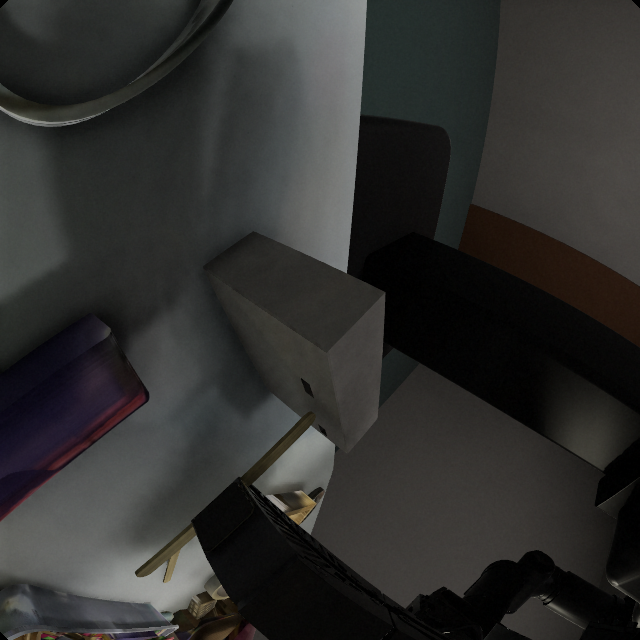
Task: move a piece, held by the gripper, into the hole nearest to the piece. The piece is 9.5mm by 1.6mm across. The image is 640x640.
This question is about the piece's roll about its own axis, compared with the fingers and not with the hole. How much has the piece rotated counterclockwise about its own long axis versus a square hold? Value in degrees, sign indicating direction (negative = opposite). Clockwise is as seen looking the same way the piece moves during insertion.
1

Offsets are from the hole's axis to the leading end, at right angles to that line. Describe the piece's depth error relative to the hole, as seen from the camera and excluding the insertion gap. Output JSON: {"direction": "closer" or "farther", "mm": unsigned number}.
{"direction": "farther", "mm": 7.0}

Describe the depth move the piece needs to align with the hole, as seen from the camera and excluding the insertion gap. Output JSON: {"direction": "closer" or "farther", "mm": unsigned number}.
{"direction": "closer", "mm": 7.0}

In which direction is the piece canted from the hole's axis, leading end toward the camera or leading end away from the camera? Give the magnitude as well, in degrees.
0°

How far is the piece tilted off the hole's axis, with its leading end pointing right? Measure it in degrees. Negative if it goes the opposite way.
0

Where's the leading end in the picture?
(314, 413)

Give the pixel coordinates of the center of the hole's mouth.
(307, 388)

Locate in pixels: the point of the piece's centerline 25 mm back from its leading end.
(272, 455)

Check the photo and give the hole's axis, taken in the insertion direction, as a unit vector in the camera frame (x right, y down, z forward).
[0.66, -0.62, 0.42]

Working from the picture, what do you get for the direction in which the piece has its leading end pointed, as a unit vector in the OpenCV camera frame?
[0.67, -0.62, 0.41]

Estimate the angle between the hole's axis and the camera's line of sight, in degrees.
76

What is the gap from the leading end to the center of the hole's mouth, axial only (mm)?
4.4

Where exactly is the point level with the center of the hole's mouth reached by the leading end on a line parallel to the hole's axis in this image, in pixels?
(321, 406)

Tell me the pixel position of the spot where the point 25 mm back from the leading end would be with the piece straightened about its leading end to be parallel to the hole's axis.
(273, 456)
